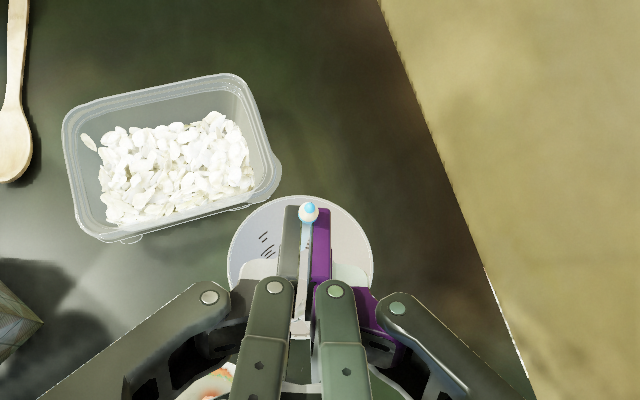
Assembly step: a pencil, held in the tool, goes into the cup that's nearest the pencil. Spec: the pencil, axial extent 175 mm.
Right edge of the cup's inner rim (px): (371,264)
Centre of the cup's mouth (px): (300,263)
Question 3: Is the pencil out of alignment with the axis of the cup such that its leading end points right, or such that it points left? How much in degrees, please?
1° right
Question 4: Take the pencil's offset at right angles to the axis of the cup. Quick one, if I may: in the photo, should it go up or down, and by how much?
Down, 9.7 mm
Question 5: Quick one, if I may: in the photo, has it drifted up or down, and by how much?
Up, 9.7 mm
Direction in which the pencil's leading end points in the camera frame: [-0.06, 0.16, 0.98]
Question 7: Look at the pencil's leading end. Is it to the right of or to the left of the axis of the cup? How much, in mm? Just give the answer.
0.8 mm left
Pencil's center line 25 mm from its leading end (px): (301,243)
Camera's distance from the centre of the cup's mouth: 34.1 cm
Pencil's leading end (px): (300,246)
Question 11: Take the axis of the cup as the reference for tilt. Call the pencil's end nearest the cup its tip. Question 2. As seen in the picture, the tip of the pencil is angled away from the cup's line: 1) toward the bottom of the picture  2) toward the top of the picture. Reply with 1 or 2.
2
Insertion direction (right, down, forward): [-0.07, 0.36, 0.93]
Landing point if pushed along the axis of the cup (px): (299,249)
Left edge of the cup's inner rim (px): (229,262)
